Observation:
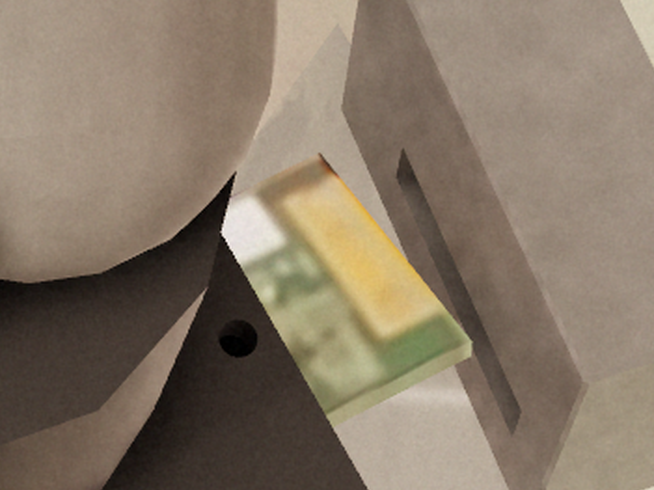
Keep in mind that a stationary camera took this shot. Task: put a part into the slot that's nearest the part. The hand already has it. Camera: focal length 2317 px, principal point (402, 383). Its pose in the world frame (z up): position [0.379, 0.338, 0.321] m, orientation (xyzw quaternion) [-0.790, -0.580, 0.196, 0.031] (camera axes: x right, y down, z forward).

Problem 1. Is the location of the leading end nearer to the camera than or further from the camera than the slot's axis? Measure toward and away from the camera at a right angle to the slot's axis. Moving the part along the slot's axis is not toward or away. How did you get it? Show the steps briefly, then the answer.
Leading end at (396, 250), slot at (456, 290)
Gap along the axis ≈ 6.0 mm
Pushed straight in, it lands at (433, 239)
Its miss has a component of 7.6 px further from the camera
Scale that way ≈ 1.87 px/mm
Offset = 7.6 / 1.87 = 4.1 mm
Answer: further
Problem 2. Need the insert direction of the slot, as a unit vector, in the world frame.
[-0.12, 0.91, -0.40]
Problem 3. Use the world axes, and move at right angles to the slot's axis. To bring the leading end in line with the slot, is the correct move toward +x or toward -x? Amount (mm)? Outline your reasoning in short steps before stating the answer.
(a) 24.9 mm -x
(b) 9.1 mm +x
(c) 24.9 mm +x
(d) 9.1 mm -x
Move toward the bottom of the picture ≈ 8.2 mm, along [0.92, -0.05, -0.38]
Move further from the camera ≈ -4.1 mm, along [-0.37, -0.41, -0.83]
x: 8.2 × 0.92 + -4.1 × -0.37 = 9.1 mm
Answer: b
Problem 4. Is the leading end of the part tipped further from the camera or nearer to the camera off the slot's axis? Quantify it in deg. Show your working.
If it were straight, the part would be seen about 75° from end-on
It's seen about 71° from end-on
Its back end leans 75 - 71 = 4° nearer to the camera, so its leading end points further from the camera
Answer: 4° further
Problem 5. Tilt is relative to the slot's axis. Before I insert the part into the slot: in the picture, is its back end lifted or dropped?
Dropped
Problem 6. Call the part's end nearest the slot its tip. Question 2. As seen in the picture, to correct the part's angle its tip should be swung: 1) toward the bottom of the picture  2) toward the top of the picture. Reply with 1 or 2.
1
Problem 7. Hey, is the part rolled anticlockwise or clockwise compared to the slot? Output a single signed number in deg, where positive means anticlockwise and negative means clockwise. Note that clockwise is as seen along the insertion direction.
+8
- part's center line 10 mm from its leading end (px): (339, 279)
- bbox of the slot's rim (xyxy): [396, 146, 521, 437]
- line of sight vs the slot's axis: 74°
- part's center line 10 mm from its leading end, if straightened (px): (334, 269)
